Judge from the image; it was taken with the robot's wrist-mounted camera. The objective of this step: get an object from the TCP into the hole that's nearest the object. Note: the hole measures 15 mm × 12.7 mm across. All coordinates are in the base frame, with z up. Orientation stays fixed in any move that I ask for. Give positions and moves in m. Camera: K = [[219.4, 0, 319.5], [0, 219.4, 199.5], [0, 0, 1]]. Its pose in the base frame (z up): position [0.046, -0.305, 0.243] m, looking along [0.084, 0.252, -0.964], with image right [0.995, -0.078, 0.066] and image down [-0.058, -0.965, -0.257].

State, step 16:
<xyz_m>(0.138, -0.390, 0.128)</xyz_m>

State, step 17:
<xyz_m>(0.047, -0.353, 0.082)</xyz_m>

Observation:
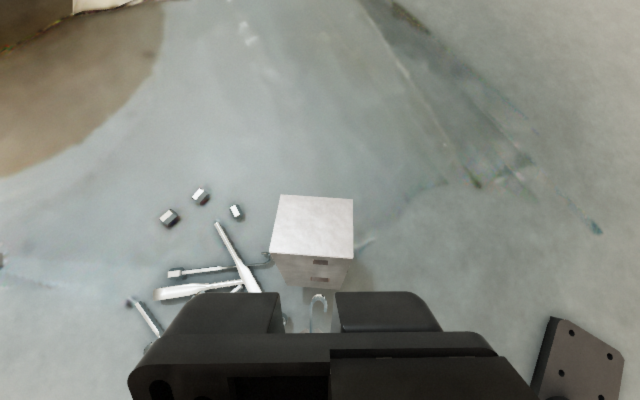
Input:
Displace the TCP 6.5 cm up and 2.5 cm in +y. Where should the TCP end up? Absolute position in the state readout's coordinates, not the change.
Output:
(0.047, -0.328, 0.147)
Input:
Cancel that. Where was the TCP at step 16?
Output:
(0.138, -0.390, 0.128)
